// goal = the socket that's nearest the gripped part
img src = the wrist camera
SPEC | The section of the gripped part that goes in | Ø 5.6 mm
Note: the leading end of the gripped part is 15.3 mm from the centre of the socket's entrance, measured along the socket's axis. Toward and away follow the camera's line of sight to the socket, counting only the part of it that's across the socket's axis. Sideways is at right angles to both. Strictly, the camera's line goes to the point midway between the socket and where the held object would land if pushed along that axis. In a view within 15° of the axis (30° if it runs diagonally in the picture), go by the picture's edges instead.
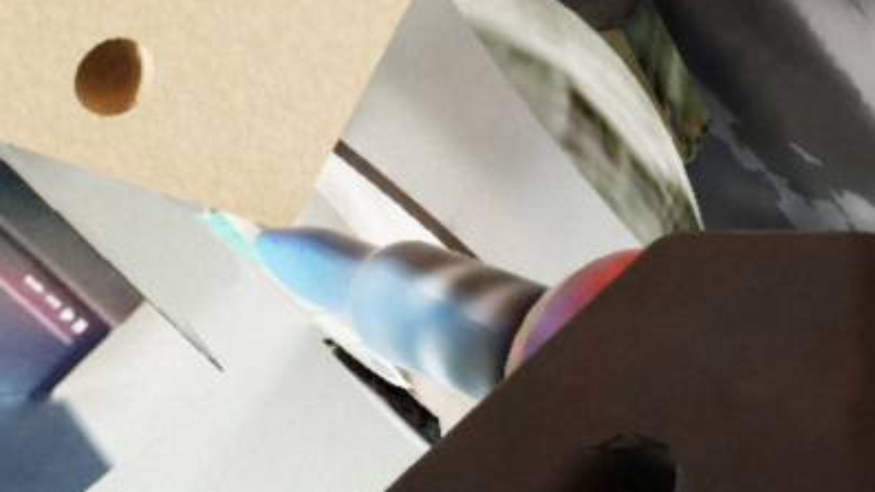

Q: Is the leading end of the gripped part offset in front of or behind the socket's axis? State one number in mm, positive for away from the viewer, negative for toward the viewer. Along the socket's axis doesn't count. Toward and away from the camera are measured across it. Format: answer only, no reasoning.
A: 8.7
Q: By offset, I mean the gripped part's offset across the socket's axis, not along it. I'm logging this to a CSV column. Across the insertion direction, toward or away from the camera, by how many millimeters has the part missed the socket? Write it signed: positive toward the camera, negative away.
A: -8.7
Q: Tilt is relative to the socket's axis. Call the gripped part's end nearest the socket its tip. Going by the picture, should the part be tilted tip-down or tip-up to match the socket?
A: tip-up
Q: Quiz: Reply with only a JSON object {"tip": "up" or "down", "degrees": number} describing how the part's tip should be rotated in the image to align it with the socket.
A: {"tip": "up", "degrees": 11.6}
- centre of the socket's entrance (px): (114, 77)
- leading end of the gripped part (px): (261, 241)
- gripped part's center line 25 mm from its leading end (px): (490, 334)
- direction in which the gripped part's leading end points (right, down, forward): [-0.70, -0.17, 0.70]
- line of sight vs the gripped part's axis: 38.7°
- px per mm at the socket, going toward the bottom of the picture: 13.4
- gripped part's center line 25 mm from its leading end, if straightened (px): (454, 409)
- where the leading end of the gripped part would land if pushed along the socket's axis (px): (166, 158)
